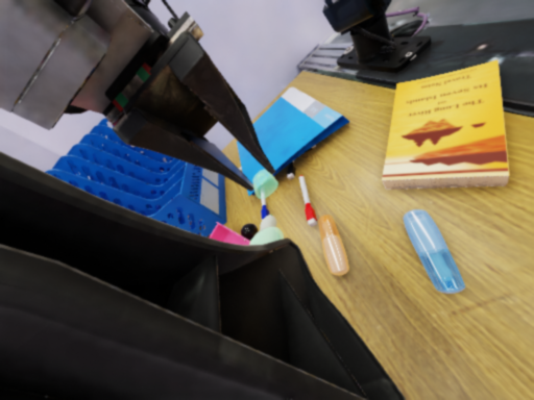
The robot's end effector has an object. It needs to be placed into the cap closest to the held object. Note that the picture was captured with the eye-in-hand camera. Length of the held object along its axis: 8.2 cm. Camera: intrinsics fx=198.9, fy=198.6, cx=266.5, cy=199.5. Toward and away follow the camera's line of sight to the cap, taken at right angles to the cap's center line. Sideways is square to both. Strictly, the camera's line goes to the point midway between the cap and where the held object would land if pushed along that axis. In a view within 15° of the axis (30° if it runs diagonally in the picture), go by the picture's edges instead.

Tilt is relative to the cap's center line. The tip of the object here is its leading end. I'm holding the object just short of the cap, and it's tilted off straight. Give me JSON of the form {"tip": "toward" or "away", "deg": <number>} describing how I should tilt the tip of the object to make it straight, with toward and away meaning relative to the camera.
{"tip": "toward", "deg": 8}
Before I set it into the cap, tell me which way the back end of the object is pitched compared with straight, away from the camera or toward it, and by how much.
Toward the camera by 8°
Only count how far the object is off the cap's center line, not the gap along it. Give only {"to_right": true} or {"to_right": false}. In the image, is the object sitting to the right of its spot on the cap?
{"to_right": false}
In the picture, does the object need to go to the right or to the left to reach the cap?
It needs to go to the right.
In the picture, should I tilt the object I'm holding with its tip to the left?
Yes
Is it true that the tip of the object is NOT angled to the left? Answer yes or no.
yes
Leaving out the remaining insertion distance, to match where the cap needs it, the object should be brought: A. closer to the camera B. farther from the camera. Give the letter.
A
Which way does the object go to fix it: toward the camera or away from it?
Toward the camera, 5.5 mm.
